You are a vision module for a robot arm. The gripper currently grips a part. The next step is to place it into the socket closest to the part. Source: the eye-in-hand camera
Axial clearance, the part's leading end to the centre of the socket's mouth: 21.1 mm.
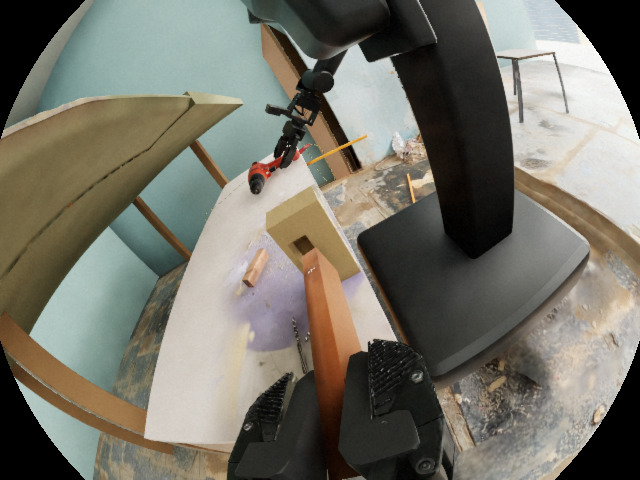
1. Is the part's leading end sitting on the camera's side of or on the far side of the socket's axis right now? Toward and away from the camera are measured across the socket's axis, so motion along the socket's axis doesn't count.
far side
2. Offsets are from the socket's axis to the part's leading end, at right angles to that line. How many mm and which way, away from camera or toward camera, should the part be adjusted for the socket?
3 mm toward the camera.
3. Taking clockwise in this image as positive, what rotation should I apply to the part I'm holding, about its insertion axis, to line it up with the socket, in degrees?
+7°
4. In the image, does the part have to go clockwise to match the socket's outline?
Yes.
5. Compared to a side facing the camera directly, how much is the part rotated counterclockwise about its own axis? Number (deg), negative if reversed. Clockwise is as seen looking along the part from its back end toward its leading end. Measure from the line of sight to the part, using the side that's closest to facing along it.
26
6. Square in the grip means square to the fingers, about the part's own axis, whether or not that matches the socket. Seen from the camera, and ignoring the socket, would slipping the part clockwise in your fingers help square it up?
Yes
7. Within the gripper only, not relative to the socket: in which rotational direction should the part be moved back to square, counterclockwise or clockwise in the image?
Clockwise
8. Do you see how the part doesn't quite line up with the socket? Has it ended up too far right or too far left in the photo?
It's ended up too far right.
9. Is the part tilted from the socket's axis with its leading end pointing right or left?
right
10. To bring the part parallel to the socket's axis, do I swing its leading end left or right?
left
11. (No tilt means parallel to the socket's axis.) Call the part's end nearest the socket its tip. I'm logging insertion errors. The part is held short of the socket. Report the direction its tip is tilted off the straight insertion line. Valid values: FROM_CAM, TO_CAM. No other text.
FROM_CAM
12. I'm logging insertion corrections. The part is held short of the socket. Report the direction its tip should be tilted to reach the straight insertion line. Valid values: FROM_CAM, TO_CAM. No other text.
TO_CAM
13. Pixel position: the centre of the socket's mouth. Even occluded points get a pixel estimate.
(306, 253)
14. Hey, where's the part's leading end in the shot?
(320, 264)
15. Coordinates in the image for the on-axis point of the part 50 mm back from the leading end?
(326, 295)
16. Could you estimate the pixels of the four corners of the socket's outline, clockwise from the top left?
(287, 245), (305, 234), (324, 261), (307, 270)
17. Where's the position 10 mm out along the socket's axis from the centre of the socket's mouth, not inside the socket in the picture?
(307, 259)
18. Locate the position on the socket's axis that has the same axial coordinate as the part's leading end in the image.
(309, 265)
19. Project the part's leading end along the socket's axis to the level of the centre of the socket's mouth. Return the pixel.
(316, 252)
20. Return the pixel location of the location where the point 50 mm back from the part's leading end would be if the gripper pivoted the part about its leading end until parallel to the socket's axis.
(330, 299)
